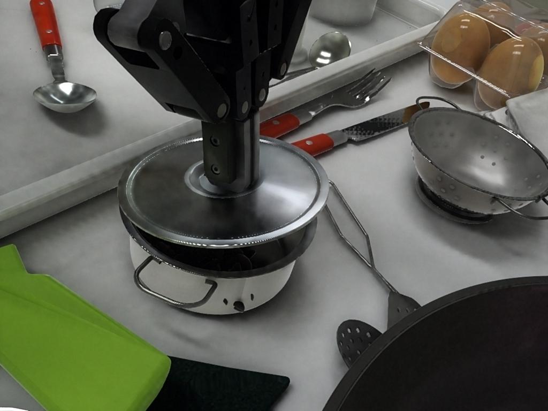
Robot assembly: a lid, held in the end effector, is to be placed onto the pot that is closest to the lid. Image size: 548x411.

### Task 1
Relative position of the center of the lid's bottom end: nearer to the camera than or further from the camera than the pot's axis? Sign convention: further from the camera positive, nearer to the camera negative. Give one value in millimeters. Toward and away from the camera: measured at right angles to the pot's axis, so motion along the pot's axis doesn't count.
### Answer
-6.9
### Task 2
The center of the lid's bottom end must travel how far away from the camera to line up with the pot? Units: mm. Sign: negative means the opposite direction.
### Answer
6.9
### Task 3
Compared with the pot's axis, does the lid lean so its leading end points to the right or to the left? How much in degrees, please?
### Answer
9 deg right
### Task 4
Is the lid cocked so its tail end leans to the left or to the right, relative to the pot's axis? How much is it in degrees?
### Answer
9 deg left
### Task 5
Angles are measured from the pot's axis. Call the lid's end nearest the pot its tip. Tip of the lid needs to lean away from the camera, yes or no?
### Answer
Yes
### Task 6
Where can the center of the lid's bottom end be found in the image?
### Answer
(224, 184)
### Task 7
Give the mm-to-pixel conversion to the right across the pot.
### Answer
2.0
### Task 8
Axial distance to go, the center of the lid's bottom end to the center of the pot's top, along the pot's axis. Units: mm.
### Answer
18.3 mm
